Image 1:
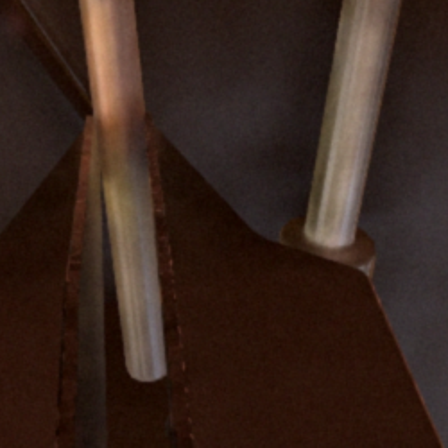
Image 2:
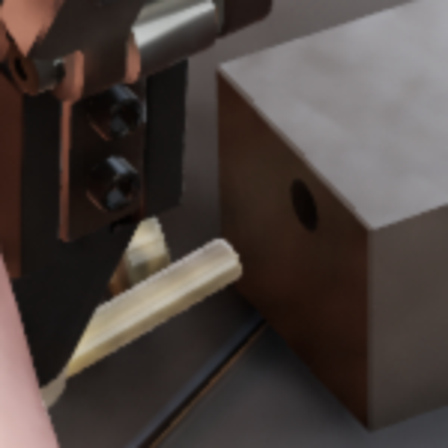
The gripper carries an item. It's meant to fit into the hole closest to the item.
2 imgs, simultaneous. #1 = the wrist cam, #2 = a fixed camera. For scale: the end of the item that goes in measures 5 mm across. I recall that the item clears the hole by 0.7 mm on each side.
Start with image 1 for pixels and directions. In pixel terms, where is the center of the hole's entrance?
[190, 429]
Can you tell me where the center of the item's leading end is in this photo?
[149, 368]
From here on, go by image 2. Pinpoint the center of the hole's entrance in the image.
[304, 205]
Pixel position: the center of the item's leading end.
[229, 257]
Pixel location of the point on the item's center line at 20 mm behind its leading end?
[82, 342]
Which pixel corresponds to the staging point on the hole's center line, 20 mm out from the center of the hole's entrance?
[147, 258]
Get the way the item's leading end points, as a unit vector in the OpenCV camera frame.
[0.80, -0.47, 0.38]
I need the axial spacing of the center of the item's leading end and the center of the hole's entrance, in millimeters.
12.8 mm
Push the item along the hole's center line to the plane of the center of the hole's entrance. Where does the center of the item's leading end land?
[330, 222]
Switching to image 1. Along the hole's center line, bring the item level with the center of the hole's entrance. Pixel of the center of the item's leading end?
[143, 445]
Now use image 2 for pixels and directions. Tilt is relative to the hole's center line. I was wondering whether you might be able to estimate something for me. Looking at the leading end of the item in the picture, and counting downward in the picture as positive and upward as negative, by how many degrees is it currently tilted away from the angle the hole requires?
-11°
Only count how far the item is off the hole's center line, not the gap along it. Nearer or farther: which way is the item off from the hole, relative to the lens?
Nearer
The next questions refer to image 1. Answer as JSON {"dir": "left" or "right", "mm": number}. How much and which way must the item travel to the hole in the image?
{"dir": "right", "mm": 5.4}
